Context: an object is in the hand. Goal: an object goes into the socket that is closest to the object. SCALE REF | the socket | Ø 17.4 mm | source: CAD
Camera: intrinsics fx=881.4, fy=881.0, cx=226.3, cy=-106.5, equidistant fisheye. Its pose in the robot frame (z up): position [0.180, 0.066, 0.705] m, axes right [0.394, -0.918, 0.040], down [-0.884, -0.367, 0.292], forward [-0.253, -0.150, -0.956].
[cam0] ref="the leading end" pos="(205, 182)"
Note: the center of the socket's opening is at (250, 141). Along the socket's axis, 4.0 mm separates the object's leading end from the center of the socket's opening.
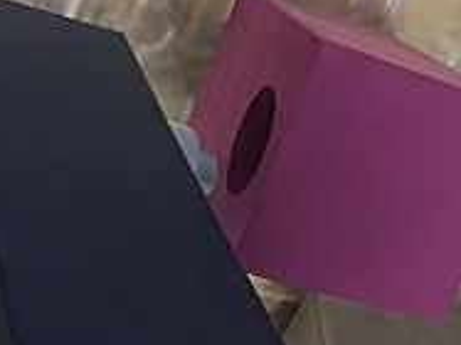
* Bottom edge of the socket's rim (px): (231, 197)
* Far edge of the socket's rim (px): (235, 138)
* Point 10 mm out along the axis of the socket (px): (186, 119)
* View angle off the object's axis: 68°
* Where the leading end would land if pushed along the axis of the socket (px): (230, 190)
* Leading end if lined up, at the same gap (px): (225, 132)

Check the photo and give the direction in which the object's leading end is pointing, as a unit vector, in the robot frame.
[-0.06, -0.99, -0.13]

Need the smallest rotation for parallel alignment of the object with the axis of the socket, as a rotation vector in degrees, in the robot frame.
[-7, 0, 3]

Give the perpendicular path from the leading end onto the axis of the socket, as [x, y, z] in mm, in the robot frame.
[7.5, 0.0, -2.7]

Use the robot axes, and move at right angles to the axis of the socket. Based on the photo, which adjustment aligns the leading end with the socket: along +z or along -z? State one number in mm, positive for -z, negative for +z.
2.7

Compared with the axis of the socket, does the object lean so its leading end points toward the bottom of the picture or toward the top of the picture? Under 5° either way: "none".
none

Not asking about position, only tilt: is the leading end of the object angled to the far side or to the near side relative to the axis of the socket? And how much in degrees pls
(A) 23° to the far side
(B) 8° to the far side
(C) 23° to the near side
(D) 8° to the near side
B

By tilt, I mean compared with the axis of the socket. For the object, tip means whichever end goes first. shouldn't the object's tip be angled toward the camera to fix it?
yes
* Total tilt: 8°
